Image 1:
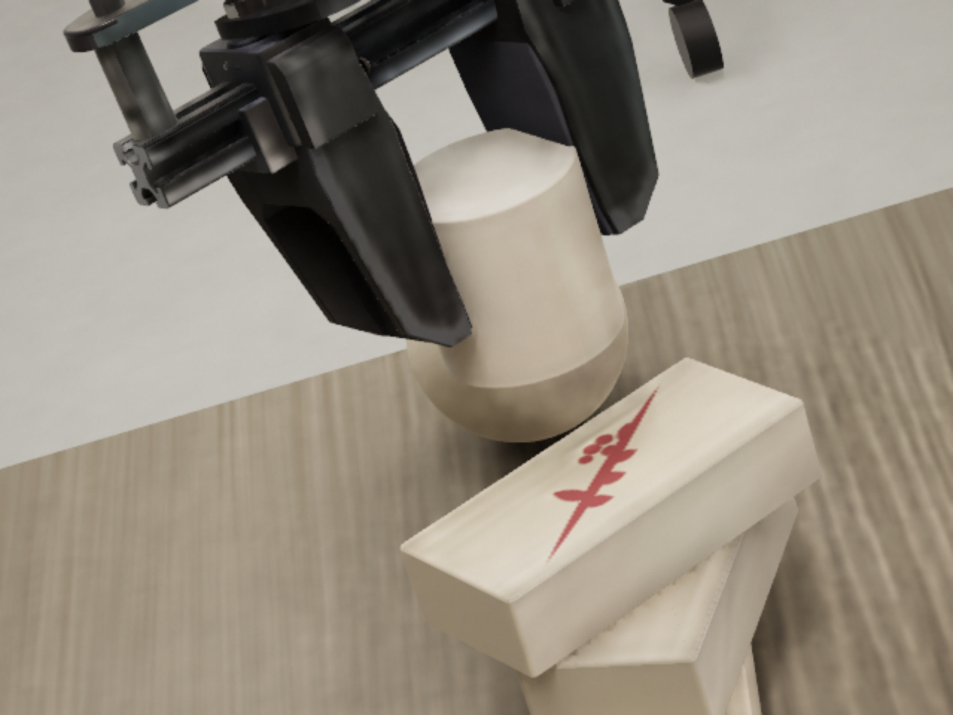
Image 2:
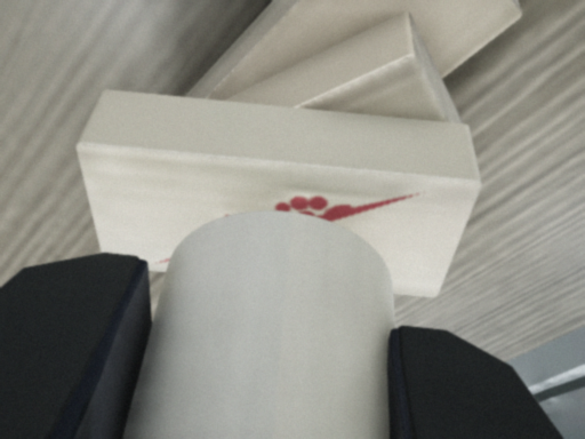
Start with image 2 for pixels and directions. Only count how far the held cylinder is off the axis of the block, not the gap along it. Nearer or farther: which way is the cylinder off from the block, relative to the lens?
Nearer
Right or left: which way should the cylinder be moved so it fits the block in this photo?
left
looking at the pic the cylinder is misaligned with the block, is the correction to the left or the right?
to the left
